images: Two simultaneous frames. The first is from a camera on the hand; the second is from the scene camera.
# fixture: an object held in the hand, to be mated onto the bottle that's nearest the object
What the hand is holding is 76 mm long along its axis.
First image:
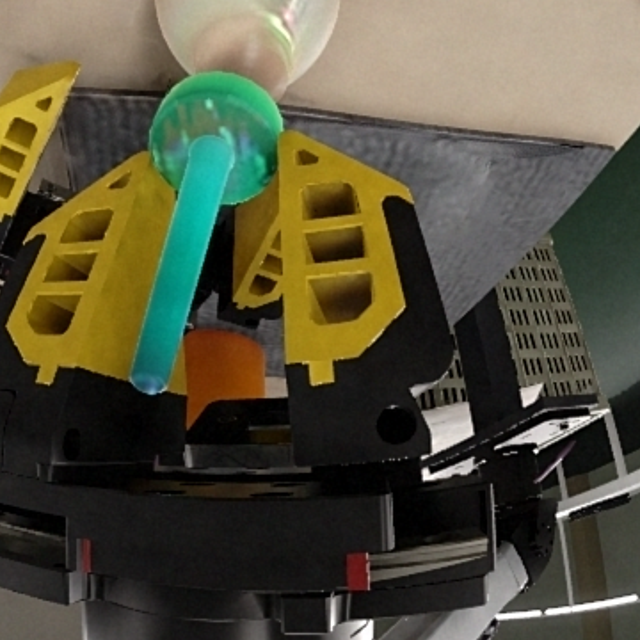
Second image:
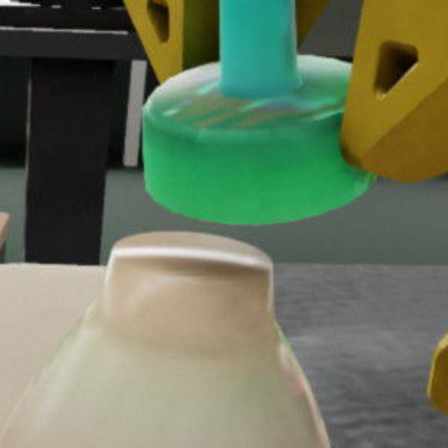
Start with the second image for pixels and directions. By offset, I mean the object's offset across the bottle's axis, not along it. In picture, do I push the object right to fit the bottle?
No

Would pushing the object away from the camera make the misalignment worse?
No

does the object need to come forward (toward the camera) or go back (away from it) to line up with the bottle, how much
back, 1.3 mm

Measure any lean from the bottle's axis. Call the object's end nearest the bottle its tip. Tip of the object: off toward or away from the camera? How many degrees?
Away, 11°

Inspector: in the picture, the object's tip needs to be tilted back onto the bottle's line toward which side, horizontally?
Left

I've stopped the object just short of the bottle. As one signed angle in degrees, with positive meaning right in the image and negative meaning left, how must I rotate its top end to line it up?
8°
